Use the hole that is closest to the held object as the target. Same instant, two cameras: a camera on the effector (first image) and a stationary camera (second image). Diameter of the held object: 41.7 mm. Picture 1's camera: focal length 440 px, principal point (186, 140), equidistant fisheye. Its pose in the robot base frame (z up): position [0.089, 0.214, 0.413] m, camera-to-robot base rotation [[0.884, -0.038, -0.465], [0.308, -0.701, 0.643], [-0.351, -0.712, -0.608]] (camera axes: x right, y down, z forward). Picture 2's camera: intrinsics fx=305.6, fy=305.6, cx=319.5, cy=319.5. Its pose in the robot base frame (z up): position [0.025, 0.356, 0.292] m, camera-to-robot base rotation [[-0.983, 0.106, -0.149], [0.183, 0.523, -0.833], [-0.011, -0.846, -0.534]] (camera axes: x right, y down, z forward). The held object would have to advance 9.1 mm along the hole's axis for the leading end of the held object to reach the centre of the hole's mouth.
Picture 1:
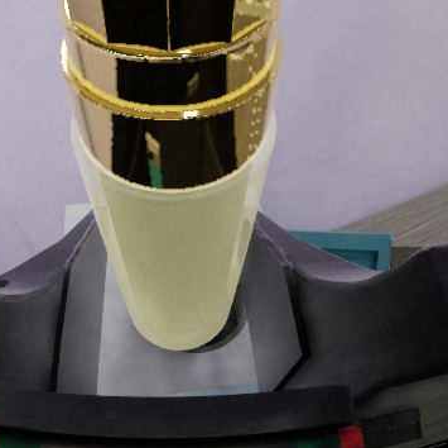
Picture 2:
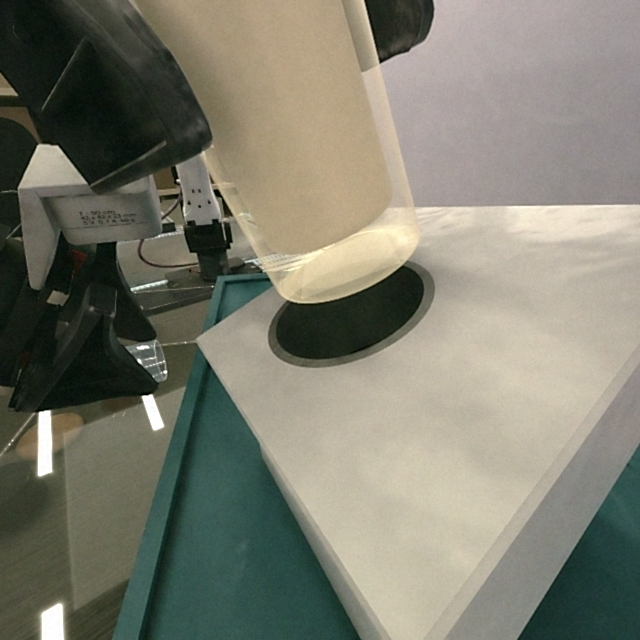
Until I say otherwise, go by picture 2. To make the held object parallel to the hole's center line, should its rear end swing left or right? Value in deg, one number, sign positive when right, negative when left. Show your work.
Leading end at (345, 260)
50 mm back along its center line: (256, 40)
If it were straight, that would be at (260, 38)
The difference has a component of 4.6 px left
At about 5.21 px/mm, that's 4.6 / 5.21 = 0.9 mm
Its rear end leans asin(0.9 / 50) = 1° that way, so its leading end points right
So: 1

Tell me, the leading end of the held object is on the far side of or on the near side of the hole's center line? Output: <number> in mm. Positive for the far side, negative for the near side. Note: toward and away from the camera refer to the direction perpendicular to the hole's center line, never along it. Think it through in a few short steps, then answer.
Picture 2: leading end at (345, 260), hole at (344, 303)
Picture 1: leading end at (179, 302), hole at (195, 300)
Let g be the gap along the axis, d the offset away from picture 2's camera, and s the offset to the right in picture 2
s ≈ 4.6 mm
In picture 2 it looks 11.1 mm out along the axis: 0.86 g + 0.51 d - 0.02 s = 11.1
In picture 1 it looks -1.2 mm out along the axis: 0.34 g - 0.88 d + 0.33 s = -1.2
Solving: g = 9.1 mm, d = 6.6 mm
So: 6.6
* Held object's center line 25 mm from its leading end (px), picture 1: (178, 280)
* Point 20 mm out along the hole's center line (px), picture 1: (196, 283)
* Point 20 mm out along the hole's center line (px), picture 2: (317, 239)
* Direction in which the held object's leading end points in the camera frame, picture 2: [0.39, 0.76, 0.52]
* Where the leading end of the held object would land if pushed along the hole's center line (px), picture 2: (355, 286)
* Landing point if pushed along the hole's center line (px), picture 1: (179, 309)

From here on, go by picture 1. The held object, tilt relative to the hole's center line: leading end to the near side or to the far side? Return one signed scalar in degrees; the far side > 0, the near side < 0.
1

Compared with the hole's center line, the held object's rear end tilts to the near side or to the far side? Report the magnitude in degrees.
Near side, 1°
